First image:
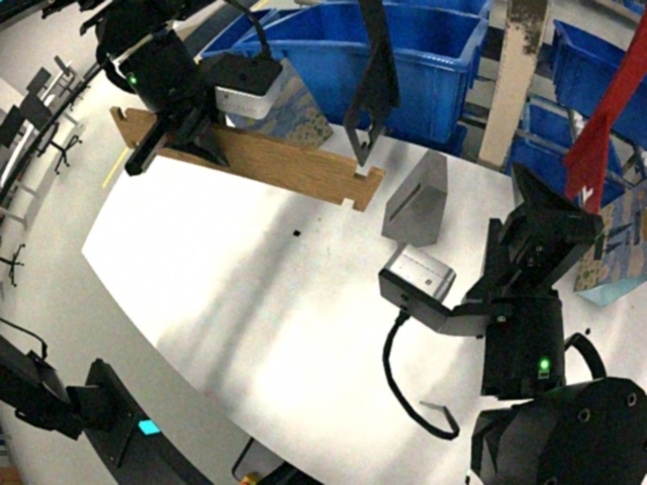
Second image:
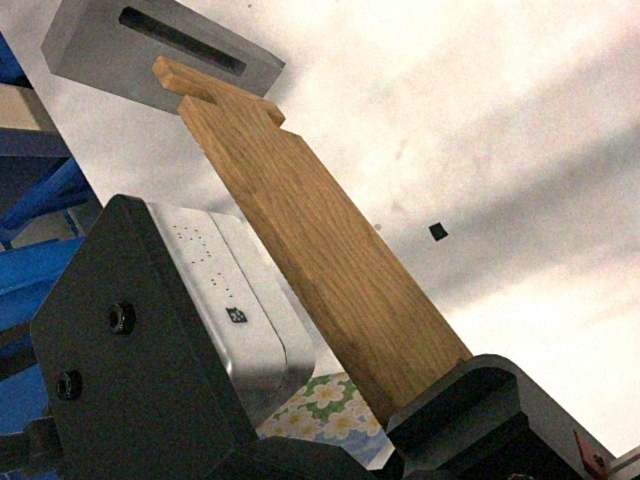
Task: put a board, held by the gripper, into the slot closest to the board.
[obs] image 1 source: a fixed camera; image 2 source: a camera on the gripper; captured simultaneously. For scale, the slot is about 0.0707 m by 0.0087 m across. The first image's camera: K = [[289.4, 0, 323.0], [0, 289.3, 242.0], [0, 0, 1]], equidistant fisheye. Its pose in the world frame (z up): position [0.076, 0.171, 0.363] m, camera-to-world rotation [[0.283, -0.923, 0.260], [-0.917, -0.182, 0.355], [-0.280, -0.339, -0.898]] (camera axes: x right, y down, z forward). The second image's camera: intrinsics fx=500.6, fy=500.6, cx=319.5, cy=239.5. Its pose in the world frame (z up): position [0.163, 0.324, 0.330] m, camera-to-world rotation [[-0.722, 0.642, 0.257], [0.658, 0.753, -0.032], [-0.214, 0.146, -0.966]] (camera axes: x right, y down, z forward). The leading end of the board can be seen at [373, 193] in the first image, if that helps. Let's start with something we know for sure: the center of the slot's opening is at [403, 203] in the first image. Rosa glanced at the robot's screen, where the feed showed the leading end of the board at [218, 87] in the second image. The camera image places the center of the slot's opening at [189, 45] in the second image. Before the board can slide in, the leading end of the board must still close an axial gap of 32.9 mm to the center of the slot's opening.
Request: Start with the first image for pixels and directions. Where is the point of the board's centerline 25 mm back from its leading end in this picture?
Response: [350, 185]
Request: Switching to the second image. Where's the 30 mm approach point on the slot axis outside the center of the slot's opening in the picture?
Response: [213, 82]
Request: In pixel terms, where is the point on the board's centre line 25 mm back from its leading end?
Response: [244, 122]
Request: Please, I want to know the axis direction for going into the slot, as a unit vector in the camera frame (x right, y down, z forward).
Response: [-0.49, -0.74, 0.47]
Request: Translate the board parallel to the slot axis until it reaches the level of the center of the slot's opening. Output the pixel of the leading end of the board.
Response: [192, 47]
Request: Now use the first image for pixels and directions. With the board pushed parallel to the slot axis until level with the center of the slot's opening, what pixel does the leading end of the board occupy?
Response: [403, 204]
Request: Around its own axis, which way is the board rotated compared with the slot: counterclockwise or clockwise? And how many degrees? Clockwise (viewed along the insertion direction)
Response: 1° clockwise
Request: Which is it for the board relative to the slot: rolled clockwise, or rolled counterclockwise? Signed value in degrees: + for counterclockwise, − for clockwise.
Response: -1
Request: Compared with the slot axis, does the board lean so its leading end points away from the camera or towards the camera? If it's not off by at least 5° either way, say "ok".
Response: ok
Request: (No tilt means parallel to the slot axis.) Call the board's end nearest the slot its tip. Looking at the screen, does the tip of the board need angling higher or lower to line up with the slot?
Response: Lower
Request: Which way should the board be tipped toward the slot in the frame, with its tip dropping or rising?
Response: dropping
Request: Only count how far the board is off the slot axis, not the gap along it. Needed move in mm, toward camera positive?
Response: 1.4 mm
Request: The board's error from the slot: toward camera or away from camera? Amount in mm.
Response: Away from camera, 1.4 mm.
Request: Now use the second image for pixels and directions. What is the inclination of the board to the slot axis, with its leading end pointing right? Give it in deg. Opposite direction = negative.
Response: -2
